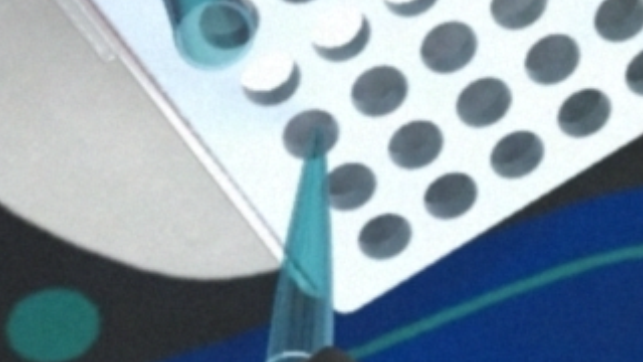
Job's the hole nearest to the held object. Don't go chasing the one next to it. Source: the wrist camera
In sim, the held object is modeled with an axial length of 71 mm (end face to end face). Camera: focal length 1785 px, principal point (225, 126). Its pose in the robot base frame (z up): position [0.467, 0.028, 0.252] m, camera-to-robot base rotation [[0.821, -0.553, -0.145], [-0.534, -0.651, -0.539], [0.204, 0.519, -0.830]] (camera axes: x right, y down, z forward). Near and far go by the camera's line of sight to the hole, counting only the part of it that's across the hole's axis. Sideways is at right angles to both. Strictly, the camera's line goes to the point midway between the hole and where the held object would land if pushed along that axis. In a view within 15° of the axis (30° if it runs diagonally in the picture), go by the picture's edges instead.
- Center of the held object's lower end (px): (318, 129)
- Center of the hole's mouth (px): (310, 134)
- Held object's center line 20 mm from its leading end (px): (311, 214)
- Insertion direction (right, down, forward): [-0.20, -0.52, 0.83]
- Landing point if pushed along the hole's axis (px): (315, 124)
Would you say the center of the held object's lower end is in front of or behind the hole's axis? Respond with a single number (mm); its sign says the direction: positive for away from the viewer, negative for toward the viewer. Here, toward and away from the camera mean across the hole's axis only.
-1.1
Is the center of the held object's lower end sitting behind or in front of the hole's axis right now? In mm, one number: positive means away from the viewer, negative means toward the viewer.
-1.1
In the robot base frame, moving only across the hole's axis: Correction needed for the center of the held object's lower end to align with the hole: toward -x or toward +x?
-x
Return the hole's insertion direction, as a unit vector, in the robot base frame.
[0.00, 0.00, -1.00]
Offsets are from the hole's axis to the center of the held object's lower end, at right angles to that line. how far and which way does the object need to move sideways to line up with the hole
1.2 mm left
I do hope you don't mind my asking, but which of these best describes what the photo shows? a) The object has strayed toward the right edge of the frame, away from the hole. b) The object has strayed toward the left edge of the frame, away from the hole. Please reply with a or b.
a
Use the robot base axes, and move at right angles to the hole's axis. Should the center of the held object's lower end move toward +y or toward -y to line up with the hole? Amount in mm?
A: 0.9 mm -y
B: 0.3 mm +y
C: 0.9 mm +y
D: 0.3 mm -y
A
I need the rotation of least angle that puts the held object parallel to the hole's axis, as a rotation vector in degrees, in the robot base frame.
[10, 13, 0]
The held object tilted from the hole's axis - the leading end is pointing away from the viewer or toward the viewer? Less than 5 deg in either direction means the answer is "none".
Away
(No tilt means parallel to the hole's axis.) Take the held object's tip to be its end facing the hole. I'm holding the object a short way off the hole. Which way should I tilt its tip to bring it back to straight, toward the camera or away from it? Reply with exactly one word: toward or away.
toward
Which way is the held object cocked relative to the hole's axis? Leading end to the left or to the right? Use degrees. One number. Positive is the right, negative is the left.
15
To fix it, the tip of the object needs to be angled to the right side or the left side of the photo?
It needs to be angled to the left side.
